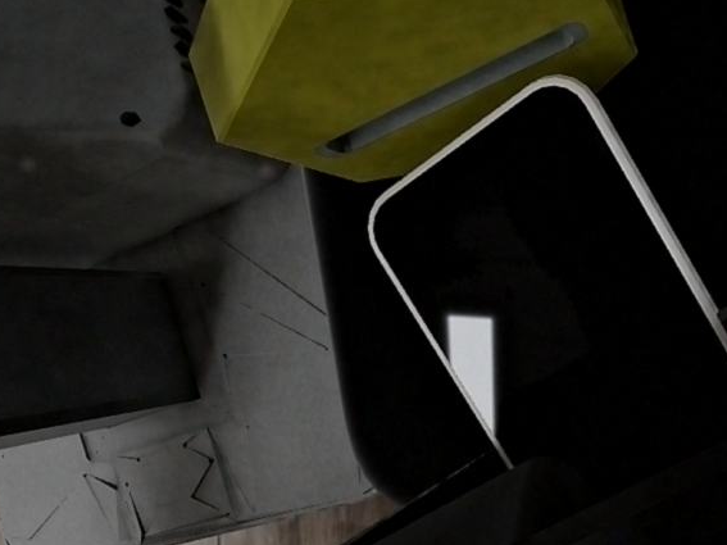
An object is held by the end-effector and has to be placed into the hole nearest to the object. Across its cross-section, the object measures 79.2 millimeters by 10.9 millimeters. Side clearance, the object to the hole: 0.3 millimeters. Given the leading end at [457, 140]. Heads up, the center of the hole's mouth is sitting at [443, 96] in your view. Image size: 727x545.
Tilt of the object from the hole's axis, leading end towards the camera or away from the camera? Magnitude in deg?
3° towards

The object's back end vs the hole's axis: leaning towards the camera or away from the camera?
away

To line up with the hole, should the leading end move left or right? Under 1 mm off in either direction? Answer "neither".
neither

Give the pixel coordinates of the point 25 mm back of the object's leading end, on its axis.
[503, 217]

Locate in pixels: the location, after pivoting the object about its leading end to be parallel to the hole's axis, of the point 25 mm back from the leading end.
[484, 224]

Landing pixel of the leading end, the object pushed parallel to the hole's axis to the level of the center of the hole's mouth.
[443, 97]

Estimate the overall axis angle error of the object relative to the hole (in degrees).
14
